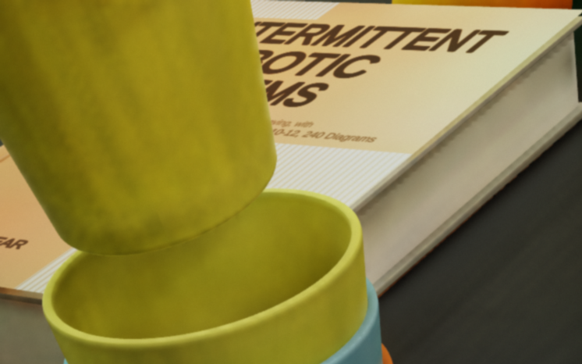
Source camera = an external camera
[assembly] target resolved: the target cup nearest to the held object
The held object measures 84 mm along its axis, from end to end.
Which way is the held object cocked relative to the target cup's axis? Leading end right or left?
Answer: right

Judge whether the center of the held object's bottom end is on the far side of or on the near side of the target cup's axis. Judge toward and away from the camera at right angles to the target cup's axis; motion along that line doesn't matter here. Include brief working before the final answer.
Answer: Leading end at (167, 193), target cup at (200, 260)
Gap along the axis ≈ 16.3 mm
Pushed straight in, it lands at (183, 253)
Its miss has a component of 11.5 px to the far side
Scale that way ≈ 1.69 px/mm
Offset = 11.5 / 1.69 = 6.8 mm
So: far side

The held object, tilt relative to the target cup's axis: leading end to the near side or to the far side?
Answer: far side
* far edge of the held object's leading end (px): (154, 144)
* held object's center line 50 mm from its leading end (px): (99, 10)
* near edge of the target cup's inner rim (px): (218, 326)
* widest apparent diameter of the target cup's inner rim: 309 px
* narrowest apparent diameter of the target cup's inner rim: 127 px
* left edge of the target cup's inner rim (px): (50, 301)
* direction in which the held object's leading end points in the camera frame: [0.28, 0.83, 0.47]
